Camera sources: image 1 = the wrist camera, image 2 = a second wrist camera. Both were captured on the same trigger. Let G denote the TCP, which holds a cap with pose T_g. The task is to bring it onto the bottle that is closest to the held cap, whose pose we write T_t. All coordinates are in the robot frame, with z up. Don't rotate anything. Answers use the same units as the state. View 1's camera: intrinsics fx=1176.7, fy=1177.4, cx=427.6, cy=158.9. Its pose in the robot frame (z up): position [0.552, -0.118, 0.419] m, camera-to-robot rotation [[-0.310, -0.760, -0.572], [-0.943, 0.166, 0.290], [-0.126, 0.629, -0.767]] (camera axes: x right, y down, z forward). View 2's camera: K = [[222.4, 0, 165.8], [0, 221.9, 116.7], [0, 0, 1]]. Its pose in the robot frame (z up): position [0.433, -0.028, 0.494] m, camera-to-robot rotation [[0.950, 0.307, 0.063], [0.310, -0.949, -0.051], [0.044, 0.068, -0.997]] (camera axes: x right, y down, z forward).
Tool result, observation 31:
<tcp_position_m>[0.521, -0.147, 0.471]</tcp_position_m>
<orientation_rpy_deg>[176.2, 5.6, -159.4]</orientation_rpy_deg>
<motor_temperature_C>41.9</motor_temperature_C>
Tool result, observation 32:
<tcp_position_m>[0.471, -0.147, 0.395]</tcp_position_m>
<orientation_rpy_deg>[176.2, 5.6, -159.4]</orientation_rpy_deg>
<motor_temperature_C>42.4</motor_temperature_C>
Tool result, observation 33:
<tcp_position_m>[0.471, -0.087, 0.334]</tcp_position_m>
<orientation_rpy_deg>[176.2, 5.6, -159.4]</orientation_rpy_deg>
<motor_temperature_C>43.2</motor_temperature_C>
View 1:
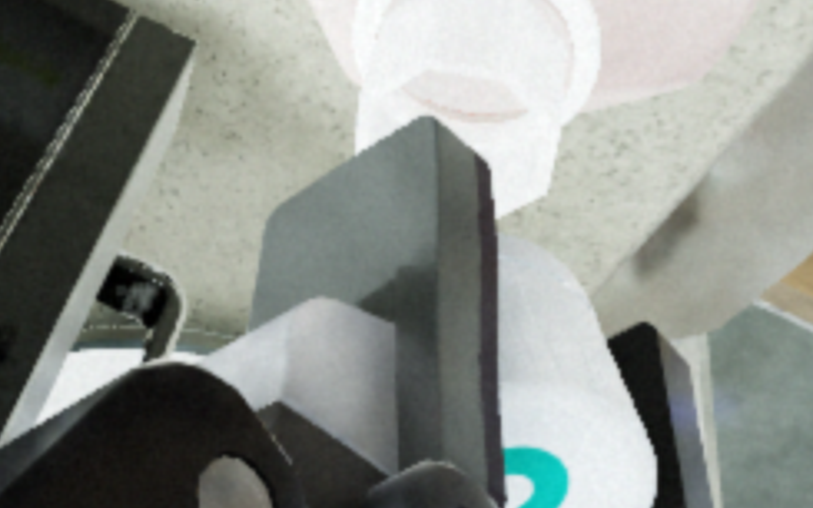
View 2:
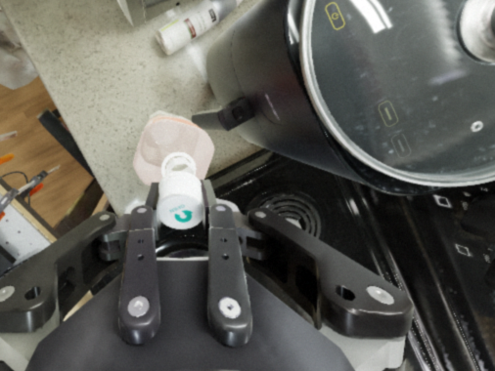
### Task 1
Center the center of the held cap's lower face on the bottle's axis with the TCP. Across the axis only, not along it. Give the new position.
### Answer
[0.475, -0.086, 0.334]
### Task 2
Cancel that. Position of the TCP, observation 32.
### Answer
[0.471, -0.147, 0.395]
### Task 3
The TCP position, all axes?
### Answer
[0.471, -0.087, 0.334]
